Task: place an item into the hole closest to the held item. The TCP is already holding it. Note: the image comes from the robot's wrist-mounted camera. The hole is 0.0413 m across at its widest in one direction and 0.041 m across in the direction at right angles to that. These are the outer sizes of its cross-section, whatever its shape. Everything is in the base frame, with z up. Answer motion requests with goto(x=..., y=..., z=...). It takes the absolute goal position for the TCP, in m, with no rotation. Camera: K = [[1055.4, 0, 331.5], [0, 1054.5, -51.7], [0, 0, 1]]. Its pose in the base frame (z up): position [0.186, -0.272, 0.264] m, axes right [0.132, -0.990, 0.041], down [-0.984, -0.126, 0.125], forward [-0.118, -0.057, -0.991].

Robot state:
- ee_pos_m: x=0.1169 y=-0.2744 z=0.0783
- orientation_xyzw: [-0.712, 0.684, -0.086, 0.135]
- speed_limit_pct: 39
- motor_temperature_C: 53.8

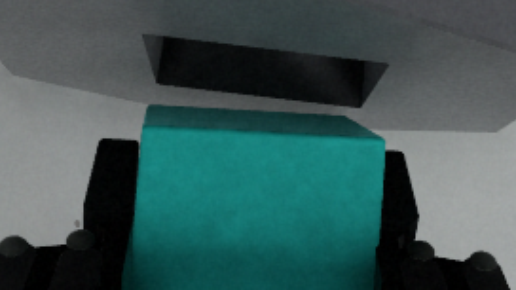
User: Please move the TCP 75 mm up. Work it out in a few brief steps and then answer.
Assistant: Now at x=0.1169 y=-0.2744 z=0.0783
Move by x=0.0000 y=0.0000 z=0.0750
x: 0.1169 + 0.0000 = 0.1169
y: -0.2744 + 0.0000 = -0.2744
z: 0.0783 + 0.0750 = 0.1533
=> goto(x=0.1169, y=-0.2744, z=0.1533)
